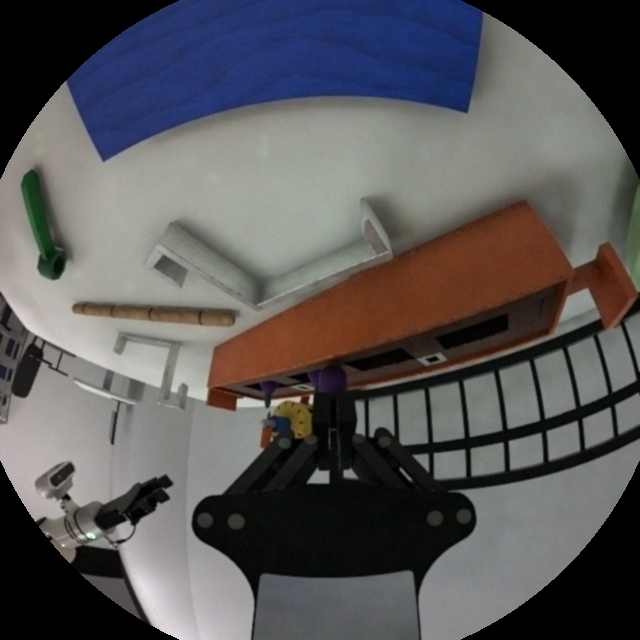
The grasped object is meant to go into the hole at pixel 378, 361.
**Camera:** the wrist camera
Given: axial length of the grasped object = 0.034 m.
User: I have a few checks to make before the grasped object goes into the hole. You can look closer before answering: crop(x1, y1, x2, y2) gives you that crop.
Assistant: crop(180, 270, 460, 550)
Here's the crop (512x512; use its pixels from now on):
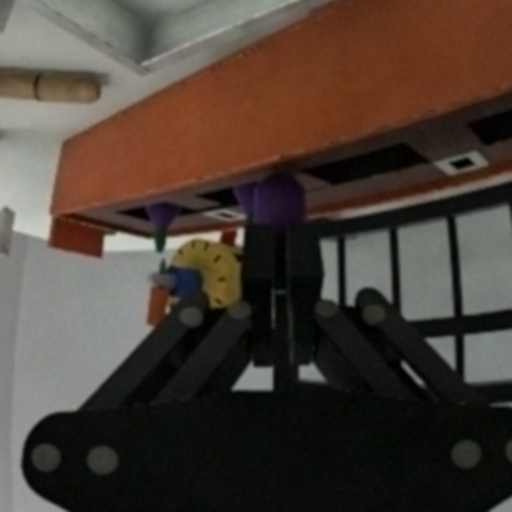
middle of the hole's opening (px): [363, 167]
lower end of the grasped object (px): [279, 181]
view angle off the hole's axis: 71 deg
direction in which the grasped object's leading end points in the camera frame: [0.02, -0.76, 0.65]
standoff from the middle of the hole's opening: 3 mm
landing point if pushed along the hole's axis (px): [279, 170]
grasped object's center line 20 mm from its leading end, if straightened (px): [278, 247]
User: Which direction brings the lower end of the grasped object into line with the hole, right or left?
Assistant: right
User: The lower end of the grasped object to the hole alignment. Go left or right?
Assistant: right
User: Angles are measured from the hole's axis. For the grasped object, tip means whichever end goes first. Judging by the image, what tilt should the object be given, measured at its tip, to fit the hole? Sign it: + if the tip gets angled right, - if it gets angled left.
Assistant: 2°
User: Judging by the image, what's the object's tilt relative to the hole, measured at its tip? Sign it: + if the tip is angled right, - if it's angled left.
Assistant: -2°
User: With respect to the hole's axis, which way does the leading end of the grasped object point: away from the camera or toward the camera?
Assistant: away
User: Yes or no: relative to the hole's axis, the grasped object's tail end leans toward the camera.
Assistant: yes
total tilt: 12 deg
